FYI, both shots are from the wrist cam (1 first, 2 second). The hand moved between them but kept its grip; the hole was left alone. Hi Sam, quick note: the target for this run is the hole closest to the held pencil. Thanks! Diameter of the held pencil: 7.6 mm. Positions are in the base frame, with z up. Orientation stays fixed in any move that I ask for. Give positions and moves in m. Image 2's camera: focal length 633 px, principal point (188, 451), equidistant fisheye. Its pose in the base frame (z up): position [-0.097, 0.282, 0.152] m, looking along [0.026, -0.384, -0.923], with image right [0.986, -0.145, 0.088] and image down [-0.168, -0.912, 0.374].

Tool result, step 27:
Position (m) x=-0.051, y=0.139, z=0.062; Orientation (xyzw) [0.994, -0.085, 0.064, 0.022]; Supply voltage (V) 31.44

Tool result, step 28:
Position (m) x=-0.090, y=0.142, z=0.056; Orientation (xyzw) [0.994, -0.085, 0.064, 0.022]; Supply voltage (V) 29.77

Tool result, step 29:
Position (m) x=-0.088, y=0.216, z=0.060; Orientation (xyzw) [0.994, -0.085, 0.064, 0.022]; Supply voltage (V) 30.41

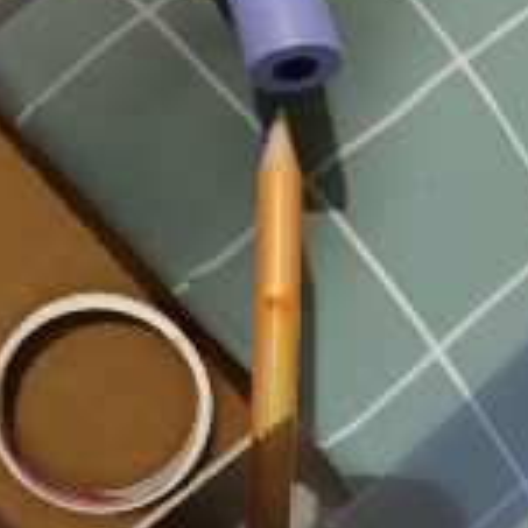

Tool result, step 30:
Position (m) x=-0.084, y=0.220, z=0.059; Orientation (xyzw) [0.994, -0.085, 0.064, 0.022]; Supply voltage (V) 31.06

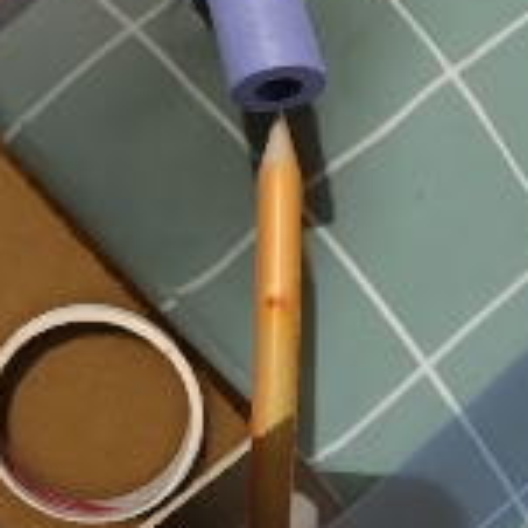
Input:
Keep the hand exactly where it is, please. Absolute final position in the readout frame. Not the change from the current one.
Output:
x=-0.084, y=0.220, z=0.059
